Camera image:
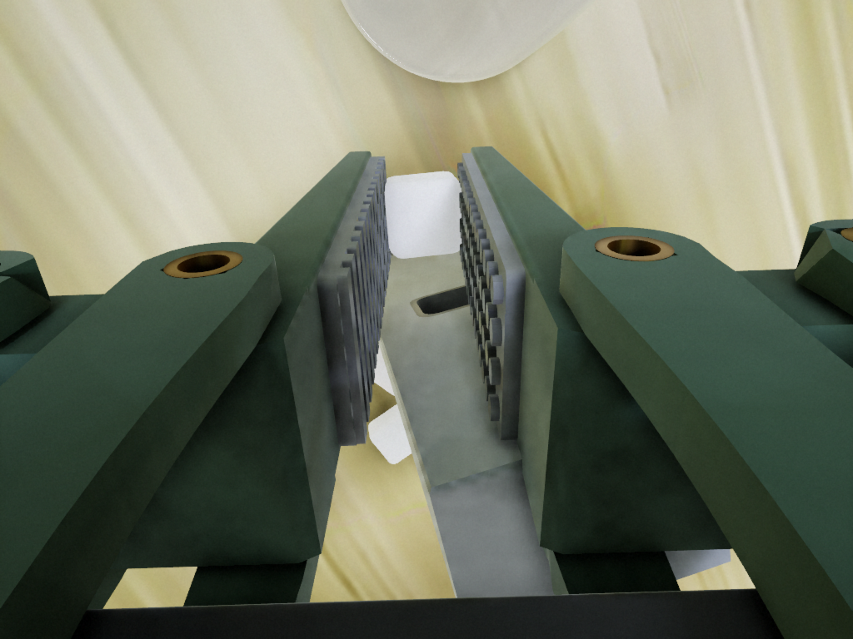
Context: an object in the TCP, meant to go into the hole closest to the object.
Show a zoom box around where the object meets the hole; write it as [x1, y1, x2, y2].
[330, 120, 590, 380]
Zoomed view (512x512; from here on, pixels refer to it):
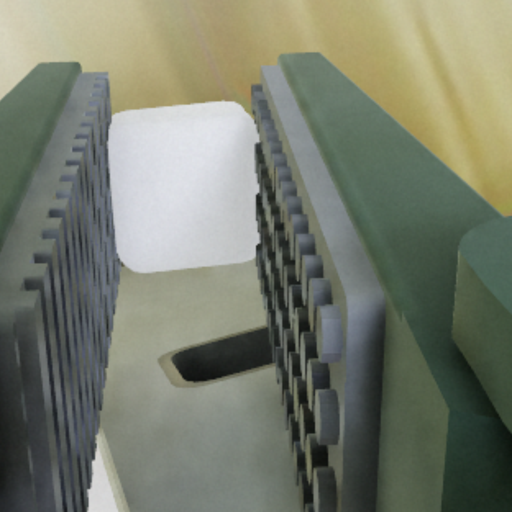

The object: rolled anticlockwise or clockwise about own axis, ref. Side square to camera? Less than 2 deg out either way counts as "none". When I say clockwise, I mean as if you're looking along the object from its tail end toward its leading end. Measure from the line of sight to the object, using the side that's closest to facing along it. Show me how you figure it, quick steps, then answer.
Across its leading end, its midline runs from [120, 264] to [259, 249]
Square to the camera, that would run from [120, 263] to [259, 251]
So it's rolled about 5° anticlockwise
Answer: Anticlockwise

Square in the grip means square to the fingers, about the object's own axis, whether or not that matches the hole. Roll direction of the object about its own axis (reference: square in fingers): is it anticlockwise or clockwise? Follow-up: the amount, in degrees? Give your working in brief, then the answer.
Across its leading end, its midline runs from [120, 264] to [259, 249]
Square in the fingers, that would run from [120, 262] to [259, 251]
So it's rolled about 6° anticlockwise
Answer: Anticlockwise, 6 deg

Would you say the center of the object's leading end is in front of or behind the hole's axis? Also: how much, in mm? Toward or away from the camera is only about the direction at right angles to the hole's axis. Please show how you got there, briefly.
Leading end at [189, 257], hole at [252, 348]
Gap along the axis ≈ 12.6 mm
Pushed straight in, it lands at [214, 361]
Its miss has a component of 4.2 px toward the viewer
Scale that way ≈ 2.42 px/mm
Offset = 4.2 / 2.42 = 1.7 mm
Answer: In front, 1.7 mm

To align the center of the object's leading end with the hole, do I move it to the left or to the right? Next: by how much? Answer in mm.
Right, 4.7 mm

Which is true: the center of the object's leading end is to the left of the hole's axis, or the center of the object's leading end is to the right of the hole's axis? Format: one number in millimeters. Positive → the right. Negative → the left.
-4.7

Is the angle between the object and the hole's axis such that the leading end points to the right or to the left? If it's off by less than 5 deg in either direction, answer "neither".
Left

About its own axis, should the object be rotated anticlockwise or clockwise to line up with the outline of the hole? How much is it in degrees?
Anticlockwise, 5 deg

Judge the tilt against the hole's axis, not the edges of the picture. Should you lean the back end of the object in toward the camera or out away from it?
away

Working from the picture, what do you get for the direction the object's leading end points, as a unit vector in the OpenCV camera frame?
[0.08, 0.91, 0.41]

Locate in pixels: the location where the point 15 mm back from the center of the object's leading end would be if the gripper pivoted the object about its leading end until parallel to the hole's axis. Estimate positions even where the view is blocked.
[158, 124]
